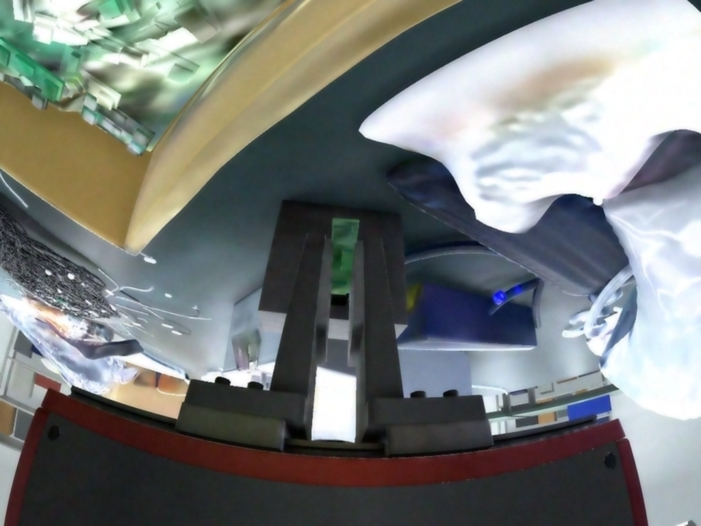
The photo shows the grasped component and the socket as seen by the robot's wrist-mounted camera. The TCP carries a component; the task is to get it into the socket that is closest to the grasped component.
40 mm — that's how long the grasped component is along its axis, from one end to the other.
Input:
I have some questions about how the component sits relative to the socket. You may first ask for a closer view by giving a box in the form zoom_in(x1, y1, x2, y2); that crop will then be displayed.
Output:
zoom_in(280, 220, 390, 330)
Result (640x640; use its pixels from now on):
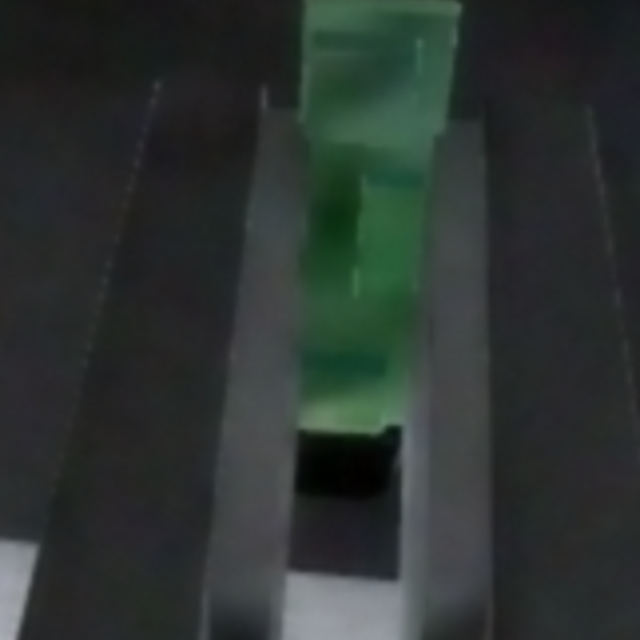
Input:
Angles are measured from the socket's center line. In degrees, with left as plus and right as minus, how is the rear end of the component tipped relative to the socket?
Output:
+6°
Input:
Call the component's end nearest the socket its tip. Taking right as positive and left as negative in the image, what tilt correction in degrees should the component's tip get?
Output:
-6°
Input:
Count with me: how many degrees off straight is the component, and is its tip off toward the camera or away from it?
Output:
8 degrees, toward the camera.
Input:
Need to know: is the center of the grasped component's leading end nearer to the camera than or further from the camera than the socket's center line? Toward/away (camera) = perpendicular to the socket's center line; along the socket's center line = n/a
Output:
nearer
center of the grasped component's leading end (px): [349, 425]
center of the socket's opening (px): [334, 467]
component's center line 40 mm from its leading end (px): [381, 10]
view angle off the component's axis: 36°
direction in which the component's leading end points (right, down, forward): [-0.07, 0.66, 0.75]
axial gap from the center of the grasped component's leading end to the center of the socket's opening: 14.3 mm
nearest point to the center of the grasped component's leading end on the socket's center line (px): [354, 385]
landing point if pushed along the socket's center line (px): [330, 505]
